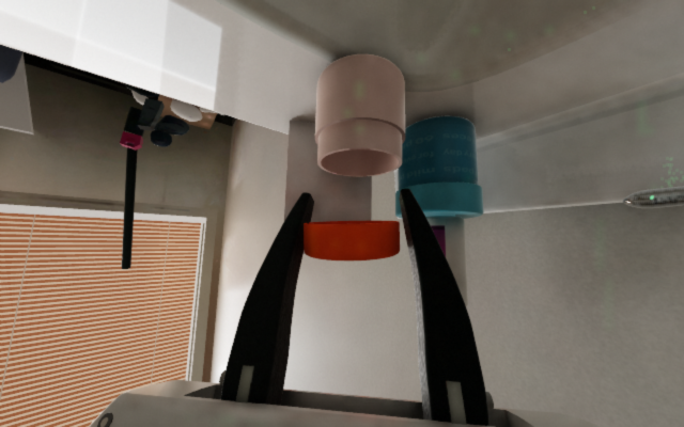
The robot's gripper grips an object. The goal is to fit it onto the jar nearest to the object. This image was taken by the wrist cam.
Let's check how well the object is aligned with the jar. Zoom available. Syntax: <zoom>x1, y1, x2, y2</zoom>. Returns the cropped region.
<zoom>230, 110, 410, 290</zoom>
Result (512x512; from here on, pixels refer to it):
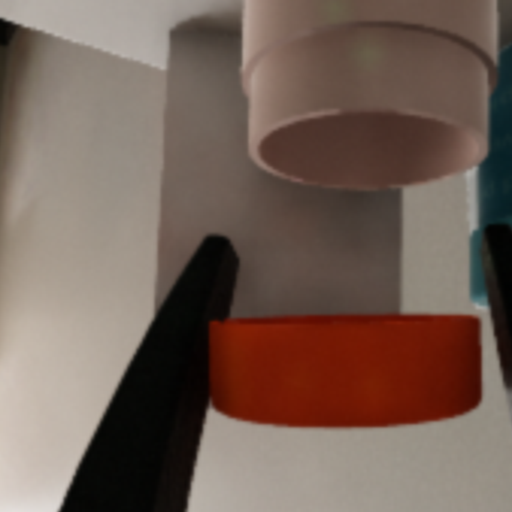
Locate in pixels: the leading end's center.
[343, 318]
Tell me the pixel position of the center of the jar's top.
[366, 155]
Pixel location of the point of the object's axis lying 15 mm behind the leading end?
[345, 390]
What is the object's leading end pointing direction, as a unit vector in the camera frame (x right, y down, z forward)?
[-0.02, -1.00, 0.00]
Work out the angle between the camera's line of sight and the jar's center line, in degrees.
71°
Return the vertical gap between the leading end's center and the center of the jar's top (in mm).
34.9 mm
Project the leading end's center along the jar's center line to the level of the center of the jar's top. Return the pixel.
[346, 155]
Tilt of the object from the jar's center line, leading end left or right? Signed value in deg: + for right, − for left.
-2
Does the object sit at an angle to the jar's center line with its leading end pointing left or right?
left
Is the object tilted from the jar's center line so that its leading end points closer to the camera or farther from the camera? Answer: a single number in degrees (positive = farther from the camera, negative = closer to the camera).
-7
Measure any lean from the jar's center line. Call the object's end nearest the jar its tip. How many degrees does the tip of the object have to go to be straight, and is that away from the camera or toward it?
7°, away from the camera
